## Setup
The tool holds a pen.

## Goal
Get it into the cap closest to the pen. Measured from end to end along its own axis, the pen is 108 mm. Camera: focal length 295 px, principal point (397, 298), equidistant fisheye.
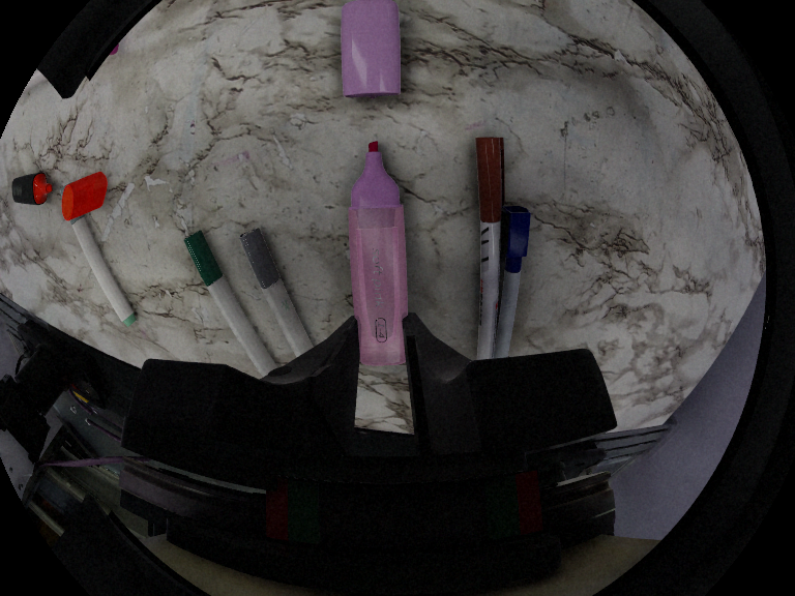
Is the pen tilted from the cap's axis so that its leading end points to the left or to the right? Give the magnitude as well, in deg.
0.1° right
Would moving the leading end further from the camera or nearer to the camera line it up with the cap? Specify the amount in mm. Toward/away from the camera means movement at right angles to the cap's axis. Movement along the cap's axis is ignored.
Hard to tell from this view: somewhere between 14.0 mm nearer and 6.0 mm further. A closer look or another angle would help.
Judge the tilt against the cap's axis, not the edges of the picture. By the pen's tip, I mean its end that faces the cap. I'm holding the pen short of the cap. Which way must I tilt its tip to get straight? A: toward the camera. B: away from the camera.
A
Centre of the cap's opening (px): (372, 94)
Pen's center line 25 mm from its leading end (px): (375, 194)
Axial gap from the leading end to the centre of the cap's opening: 21.1 mm
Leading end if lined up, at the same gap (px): (373, 141)
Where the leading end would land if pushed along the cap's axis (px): (371, 96)
